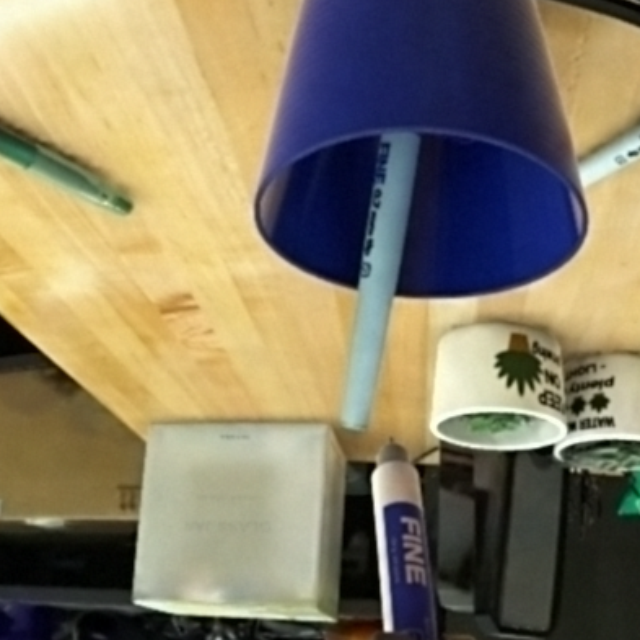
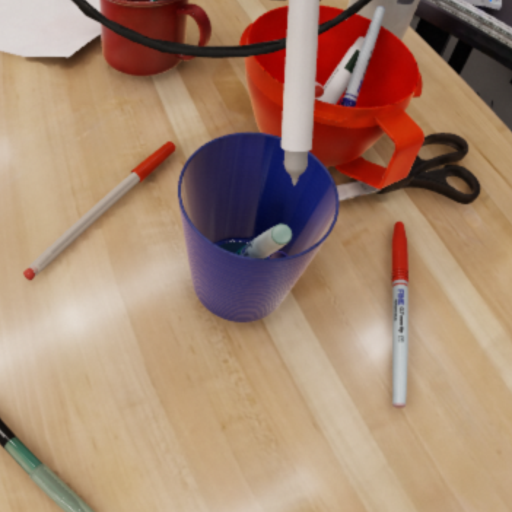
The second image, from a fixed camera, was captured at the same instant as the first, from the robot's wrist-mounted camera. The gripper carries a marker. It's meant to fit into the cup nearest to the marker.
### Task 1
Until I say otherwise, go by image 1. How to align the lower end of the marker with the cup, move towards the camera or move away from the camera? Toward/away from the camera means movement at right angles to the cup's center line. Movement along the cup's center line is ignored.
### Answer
Towards
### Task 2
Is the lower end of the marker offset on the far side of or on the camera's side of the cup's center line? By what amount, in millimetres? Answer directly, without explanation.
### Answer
32.4 mm to the far side
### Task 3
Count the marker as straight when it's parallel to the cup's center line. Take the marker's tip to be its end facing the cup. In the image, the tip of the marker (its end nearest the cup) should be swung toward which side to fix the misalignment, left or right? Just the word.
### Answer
right
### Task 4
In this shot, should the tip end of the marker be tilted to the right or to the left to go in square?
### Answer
It should be tilted to the right.
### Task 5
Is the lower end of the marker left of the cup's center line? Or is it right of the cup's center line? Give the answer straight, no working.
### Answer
Left
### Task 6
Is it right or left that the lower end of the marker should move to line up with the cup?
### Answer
Right
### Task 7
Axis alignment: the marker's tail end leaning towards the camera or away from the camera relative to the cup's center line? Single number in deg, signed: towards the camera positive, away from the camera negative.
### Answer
32
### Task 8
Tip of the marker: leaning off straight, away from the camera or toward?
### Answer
Away
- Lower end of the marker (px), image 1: (390, 437)
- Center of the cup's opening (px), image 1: (420, 228)
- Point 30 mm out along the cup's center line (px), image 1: (419, 338)
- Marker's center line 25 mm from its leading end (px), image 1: (398, 506)
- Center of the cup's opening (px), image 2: (260, 190)
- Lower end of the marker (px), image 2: (294, 185)
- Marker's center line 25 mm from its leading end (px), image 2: (297, 121)
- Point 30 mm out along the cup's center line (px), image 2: (269, 148)
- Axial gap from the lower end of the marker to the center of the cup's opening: 44.7 mm
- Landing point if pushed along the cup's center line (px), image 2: (275, 246)
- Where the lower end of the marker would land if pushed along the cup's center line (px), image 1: (396, 285)
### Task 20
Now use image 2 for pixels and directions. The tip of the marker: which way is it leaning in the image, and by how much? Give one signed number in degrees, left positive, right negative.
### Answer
-13°
